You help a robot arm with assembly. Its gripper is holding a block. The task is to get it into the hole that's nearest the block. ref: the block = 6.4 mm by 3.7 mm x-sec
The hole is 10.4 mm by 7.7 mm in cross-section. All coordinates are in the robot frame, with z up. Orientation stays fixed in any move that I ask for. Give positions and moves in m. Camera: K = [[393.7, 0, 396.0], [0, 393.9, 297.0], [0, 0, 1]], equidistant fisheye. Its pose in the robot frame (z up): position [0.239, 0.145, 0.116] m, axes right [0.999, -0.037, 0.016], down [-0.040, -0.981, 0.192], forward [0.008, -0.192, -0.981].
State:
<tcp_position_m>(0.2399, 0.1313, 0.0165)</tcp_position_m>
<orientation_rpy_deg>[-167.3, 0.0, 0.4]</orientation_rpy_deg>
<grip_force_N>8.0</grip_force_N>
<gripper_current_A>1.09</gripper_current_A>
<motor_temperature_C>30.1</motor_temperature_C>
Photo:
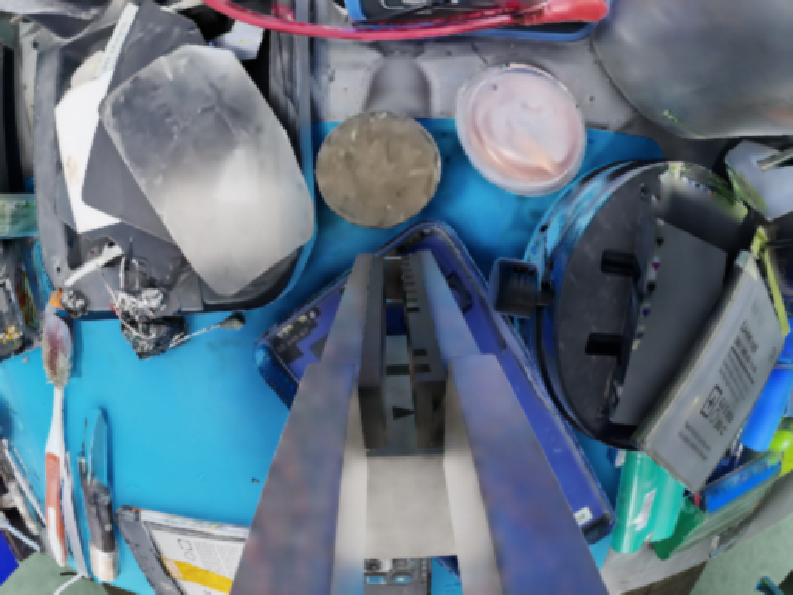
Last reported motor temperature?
30.1 C

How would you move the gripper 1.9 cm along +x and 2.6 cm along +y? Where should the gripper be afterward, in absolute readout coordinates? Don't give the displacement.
(0.2589, 0.1573, 0.0165)
